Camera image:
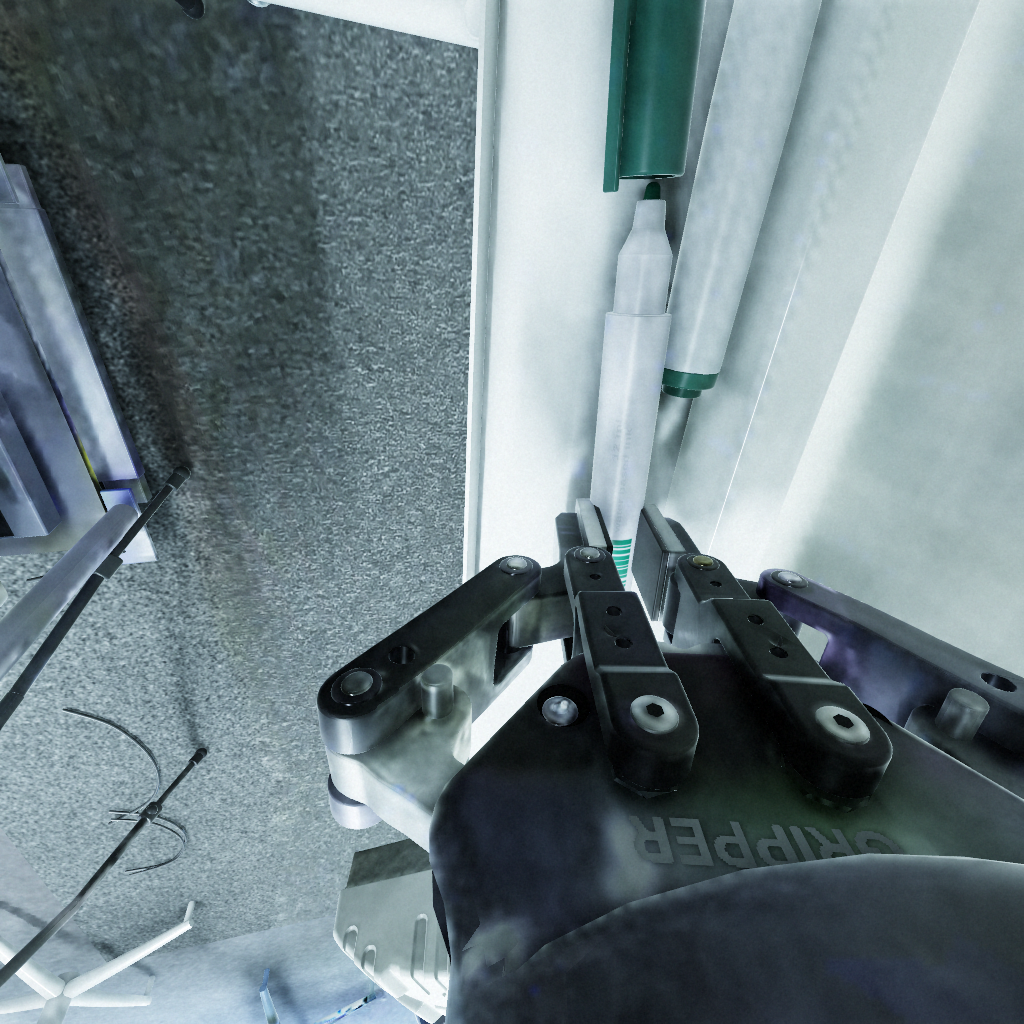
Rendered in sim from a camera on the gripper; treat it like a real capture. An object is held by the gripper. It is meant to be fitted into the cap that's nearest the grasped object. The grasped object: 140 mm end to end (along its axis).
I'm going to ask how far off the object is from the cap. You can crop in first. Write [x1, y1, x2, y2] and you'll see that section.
[600, 130, 760, 290]
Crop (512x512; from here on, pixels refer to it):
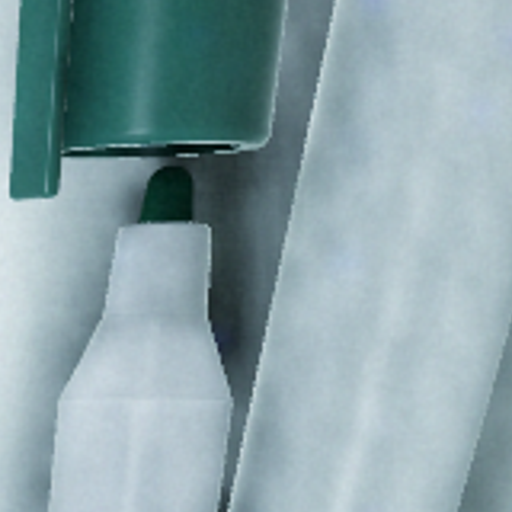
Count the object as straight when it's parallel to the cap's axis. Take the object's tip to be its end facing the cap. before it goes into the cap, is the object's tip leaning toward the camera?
no
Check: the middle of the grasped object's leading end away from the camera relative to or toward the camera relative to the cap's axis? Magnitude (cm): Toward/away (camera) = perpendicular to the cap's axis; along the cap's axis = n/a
Unclear from this view: probably between 0.5 cm toward and 1.1 cm away. A closer look or another angle would help.
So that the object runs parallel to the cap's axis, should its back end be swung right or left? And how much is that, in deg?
1 deg right
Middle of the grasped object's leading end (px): [172, 165]
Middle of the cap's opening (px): [145, 151]
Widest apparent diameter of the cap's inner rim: 193 px
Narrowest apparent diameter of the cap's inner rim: 12 px
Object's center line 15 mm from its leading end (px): [146, 387]
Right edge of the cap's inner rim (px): [243, 146]
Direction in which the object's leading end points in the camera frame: [0.01, -0.90, -0.44]
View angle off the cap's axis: 87 deg
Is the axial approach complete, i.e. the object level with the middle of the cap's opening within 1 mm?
Yes
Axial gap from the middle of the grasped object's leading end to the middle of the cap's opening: 0.1 cm
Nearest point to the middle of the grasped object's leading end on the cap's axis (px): [144, 163]
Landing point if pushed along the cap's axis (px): [173, 154]
